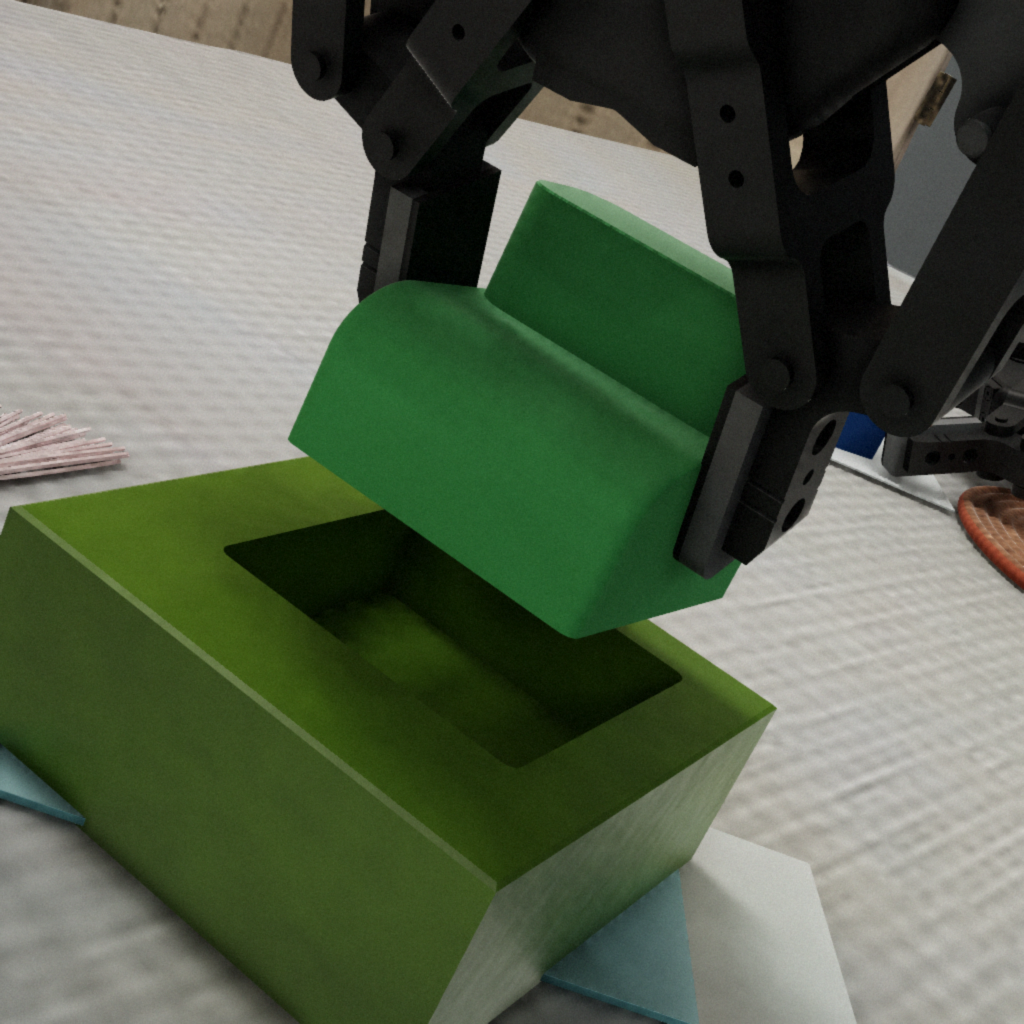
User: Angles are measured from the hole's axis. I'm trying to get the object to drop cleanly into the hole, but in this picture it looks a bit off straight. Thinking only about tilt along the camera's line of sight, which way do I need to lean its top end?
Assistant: Toward the camera
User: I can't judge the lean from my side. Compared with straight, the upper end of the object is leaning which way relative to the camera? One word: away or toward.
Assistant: away
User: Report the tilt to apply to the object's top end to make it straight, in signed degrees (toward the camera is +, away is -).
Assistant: +3.8°
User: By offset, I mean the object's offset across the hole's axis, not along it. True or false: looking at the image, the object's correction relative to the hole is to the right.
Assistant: False
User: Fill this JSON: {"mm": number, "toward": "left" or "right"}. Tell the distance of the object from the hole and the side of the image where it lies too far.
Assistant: {"mm": 1.0, "toward": "right"}
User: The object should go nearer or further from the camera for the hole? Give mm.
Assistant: Nearer, 5.5 mm.
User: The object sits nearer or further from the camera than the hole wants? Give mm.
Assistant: Further, 5.5 mm.
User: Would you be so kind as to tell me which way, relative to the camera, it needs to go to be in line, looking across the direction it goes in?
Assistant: Toward the camera
